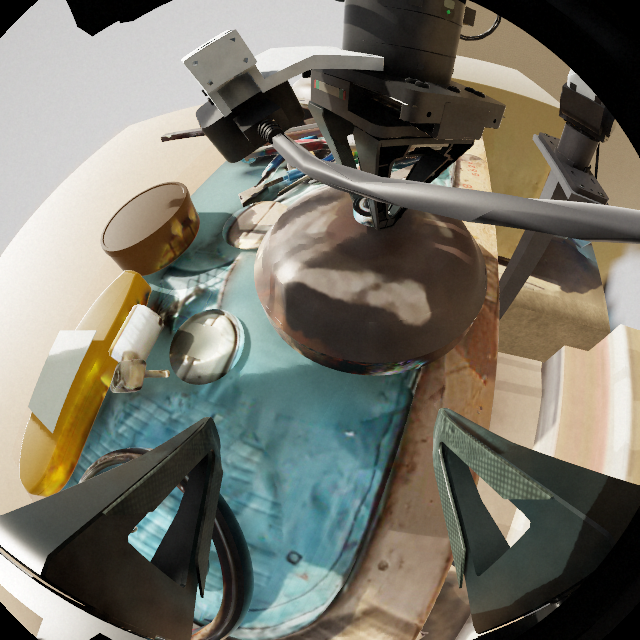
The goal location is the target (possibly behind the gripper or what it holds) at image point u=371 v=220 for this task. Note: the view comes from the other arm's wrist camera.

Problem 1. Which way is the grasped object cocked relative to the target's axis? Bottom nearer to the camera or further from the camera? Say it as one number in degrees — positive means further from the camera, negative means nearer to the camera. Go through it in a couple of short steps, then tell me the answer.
Bottom at (373, 213)
10 mm back along its center line: (372, 202)
If it were straight, that would be at (373, 202)
The difference has a component of 0.4 px nearer to the camera
At about 0.85 px/mm, that's 0.4 / 0.85 = 0.5 mm
Its tail end leans asin(0.5 / 10) = 3° that way, so its bottom points further from the camera
Answer: +3
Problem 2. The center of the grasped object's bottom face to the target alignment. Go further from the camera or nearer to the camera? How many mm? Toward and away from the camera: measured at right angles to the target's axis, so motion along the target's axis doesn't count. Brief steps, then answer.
Bottom at (373, 213), target at (371, 220)
Gap along the axis ≈ 6.4 mm
Pushed straight on, it lands at (373, 220)
Its miss has a component of 0.2 px further from the camera
Scale that way ≈ 0.88 px/mm
Offset = 0.2 / 0.88 = 0.2 mm
Answer: 0.2 mm nearer
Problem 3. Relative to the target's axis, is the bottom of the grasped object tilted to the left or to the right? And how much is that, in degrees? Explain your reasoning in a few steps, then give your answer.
Bottom at (373, 213)
10 mm back along its center line: (372, 202)
If it were straight, that would be at (373, 202)
The difference has a component of 0.6 px to the left
At about 1.48 px/mm, that's 0.6 / 1.48 = 0.4 mm
Its tail end leans asin(0.4 / 10) = 2° that way, so its bottom points to the right
Answer: 2° right
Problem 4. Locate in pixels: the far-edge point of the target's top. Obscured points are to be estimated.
(371, 190)
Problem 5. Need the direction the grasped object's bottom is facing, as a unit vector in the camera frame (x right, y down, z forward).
[0.16, 0.47, 0.87]
